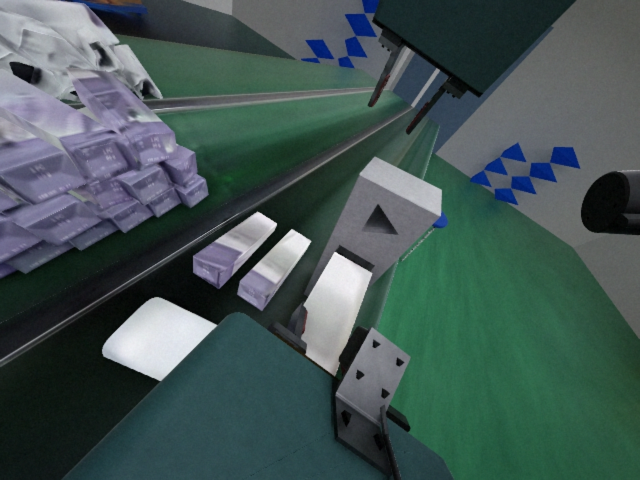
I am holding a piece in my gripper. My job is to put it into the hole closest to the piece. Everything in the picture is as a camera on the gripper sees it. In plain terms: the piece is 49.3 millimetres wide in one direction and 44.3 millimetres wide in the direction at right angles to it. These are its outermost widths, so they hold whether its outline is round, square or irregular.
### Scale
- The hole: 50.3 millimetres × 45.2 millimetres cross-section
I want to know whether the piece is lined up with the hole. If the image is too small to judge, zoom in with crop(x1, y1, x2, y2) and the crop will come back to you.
crop(220, 190, 410, 380)
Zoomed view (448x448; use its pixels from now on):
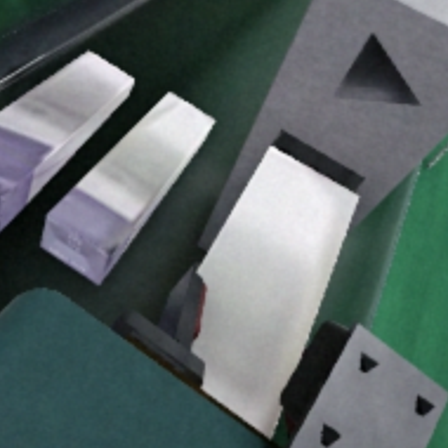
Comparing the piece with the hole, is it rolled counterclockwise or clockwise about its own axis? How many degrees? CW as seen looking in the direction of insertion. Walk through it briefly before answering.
Across its leading end, its midline runs from (258, 169) to (341, 216)
Matched to the hole, that would run from (258, 168) to (340, 216)
So it's rolled about 0°
So: 0 degrees
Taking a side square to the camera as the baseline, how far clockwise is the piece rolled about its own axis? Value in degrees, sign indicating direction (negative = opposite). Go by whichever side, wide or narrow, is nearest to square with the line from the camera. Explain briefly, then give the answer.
Across its leading end, its midline runs from (258, 169) to (341, 216)
Square to the camera, that would run from (257, 171) to (342, 214)
So it's rolled about 6° clockwise
So: +6
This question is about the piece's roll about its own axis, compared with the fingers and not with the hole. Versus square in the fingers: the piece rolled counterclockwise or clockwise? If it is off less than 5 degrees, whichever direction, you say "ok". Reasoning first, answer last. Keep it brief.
Across its leading end, its midline runs from (258, 169) to (341, 216)
Square in the fingers, that would run from (263, 163) to (335, 220)
So it's rolled about 14° counterclockwise
So: counterclockwise
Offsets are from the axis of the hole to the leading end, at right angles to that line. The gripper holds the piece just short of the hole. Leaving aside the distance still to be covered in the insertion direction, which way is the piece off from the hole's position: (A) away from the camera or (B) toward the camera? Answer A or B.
B
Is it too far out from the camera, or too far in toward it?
Too far in toward the camera, 3.3 mm.
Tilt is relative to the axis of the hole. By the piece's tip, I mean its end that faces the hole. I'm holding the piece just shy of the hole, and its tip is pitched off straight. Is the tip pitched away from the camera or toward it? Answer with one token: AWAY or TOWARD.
TOWARD
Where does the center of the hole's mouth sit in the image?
(306, 176)
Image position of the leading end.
(299, 192)
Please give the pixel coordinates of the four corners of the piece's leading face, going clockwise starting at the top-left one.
(270, 146), (359, 196), (324, 233), (248, 188)
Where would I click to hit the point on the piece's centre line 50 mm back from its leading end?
(260, 273)
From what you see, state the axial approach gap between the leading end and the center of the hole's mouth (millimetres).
14.7 mm
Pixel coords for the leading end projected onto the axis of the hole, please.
(296, 195)
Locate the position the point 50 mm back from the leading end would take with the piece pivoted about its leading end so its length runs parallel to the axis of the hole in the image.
(260, 269)
